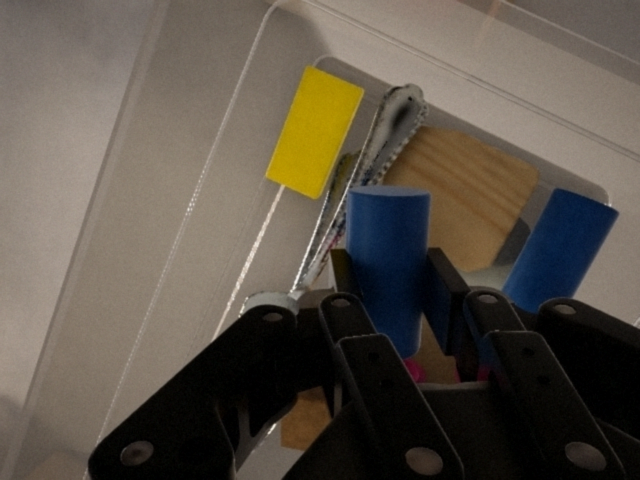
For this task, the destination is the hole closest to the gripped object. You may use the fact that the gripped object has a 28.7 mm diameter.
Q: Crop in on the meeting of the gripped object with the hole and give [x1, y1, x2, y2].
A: [250, 100, 550, 400]
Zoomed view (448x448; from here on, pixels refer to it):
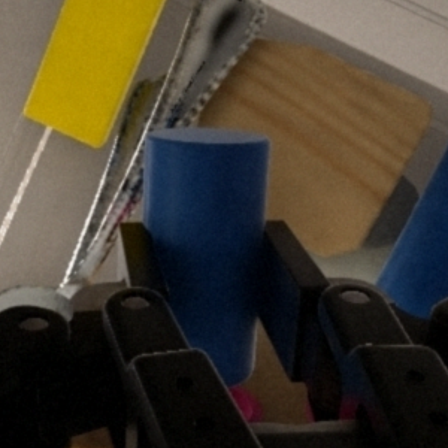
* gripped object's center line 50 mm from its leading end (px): [205, 167]
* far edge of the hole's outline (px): [193, 377]
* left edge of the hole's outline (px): [133, 398]
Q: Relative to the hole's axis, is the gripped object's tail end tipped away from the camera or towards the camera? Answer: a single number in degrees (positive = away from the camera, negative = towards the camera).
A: -1
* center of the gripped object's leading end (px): [195, 364]
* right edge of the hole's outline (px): [251, 410]
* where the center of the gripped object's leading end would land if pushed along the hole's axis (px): [192, 408]
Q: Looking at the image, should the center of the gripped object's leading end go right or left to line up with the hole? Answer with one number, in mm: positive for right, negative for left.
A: -0.1
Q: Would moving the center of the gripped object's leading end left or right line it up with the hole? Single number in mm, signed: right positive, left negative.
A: -0.1
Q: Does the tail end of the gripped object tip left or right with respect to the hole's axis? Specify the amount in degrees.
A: 0°
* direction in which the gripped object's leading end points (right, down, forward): [-0.02, 0.97, 0.24]
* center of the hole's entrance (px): [192, 404]
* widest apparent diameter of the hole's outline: 118 px
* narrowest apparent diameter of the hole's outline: 57 px
